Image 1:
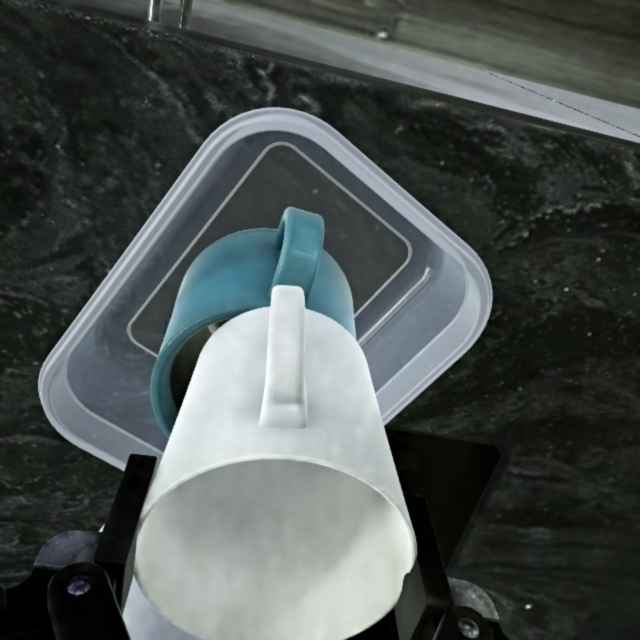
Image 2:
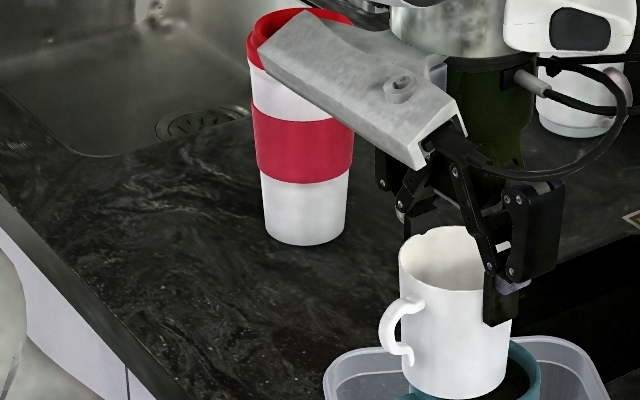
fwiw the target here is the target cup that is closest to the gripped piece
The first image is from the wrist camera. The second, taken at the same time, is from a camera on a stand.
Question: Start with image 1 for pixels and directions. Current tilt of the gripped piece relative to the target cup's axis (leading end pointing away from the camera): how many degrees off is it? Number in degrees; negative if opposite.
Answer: 1

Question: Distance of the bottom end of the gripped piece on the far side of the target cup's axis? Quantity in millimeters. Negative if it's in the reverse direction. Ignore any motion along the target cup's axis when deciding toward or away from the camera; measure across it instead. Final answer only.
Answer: -10.4

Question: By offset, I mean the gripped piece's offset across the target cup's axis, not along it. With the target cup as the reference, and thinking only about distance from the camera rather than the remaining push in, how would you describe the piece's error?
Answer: Closer to the camera than the target

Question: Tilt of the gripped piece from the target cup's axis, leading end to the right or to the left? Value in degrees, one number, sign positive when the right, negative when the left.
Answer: 0
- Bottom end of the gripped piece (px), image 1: [282, 382]
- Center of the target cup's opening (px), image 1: [257, 400]
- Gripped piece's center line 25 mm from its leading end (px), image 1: [281, 423]
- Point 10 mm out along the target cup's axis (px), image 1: [255, 417]
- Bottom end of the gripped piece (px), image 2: [453, 367]
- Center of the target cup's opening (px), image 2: [475, 368]
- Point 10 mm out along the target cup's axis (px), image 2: [476, 356]
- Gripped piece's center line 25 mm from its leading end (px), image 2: [455, 335]
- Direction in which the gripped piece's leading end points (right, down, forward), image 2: [0.01, 0.86, 0.51]
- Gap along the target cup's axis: 1.2 mm
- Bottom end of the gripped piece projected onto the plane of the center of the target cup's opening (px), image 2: [453, 368]
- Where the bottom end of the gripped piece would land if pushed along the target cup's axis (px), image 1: [282, 380]

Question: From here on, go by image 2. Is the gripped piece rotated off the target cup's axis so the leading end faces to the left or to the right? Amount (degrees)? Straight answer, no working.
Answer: 0 degrees
